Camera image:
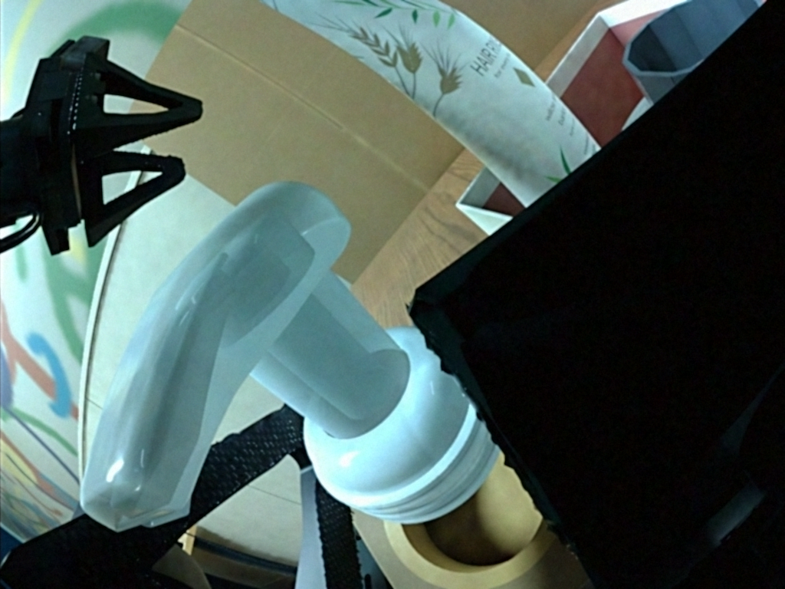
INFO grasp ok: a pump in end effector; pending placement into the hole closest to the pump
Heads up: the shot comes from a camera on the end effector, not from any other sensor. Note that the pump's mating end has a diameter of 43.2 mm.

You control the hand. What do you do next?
Tilt the pump's tail end 4.9° down in the image and 11.5° towards the camera, pivoting on its leading end. Move the pump 9 mm down in the image and 10 mm towards the camera. Then slide it straight in.
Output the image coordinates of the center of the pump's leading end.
x=418, y=435
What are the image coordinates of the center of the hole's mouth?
x=467, y=499
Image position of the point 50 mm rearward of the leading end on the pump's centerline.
x=255, y=289
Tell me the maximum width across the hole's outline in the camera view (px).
151 px
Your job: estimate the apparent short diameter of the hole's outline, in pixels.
139 px
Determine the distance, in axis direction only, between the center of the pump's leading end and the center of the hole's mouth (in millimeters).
28 mm
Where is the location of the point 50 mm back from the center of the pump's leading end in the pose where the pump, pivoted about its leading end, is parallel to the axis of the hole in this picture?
x=263, y=321
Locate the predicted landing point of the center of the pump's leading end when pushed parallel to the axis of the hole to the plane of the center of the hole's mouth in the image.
x=454, y=458
